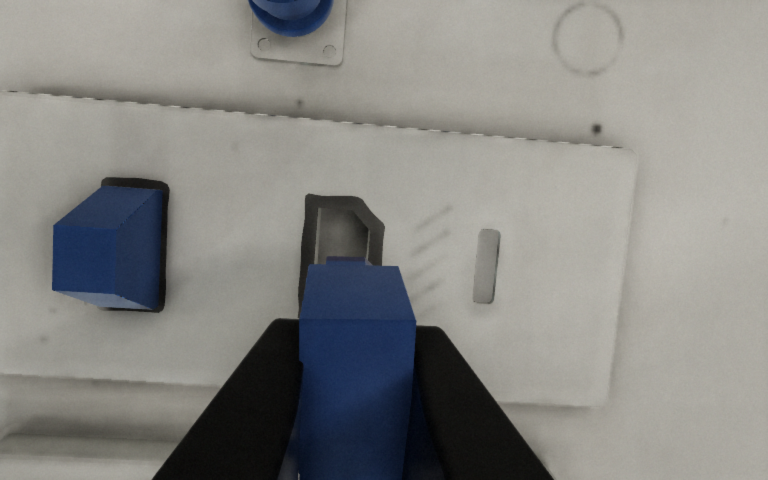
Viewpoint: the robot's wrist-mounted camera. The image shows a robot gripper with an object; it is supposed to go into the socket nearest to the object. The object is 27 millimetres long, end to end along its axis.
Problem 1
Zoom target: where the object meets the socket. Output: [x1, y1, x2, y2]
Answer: [230, 150, 540, 460]
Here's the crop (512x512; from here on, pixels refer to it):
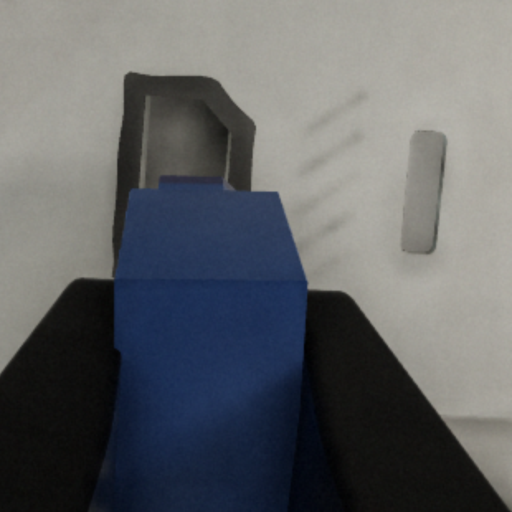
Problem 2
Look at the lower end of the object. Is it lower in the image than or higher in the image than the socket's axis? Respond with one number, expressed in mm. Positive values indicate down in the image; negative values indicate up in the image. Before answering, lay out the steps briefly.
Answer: Leading end at (199, 259), socket at (183, 181)
Gap along the axis ≈ 14.5 mm
Pushed straight in, it lands at (199, 230)
Its miss has a component of 49.8 px down in the image
Scale that way ≈ 8.82 px/mm
Offset = 49.8 / 8.82 = 5.6 mm
Answer: 5.6
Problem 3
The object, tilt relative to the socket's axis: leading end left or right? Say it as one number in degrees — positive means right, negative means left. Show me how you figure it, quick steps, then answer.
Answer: Leading end at (199, 259)
20 mm back along its center line: (204, 371)
If it were straight, that would be at (197, 323)
The difference has a component of 6.3 px right
At about 13.91 px/mm, that's 6.3 / 13.91 = 0.5 mm
Its tail end leans asin(0.5 / 20) = 1° that way, so its leading end points left
Answer: -1
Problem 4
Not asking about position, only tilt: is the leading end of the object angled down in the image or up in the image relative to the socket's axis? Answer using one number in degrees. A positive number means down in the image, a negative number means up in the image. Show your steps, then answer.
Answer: Leading end at (199, 259)
20 mm back along its center line: (204, 371)
If it were straight, that would be at (197, 323)
The difference has a component of 50.5 px down in the image
At about 13.51 px/mm, that's 50.5 / 13.51 = 3.7 mm
Its tail end leans asin(3.7 / 20) = 11° that way, so its leading end points up in the image
Answer: -11
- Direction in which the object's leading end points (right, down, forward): [-0.08, -0.28, 0.96]
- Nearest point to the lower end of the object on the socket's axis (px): (180, 201)
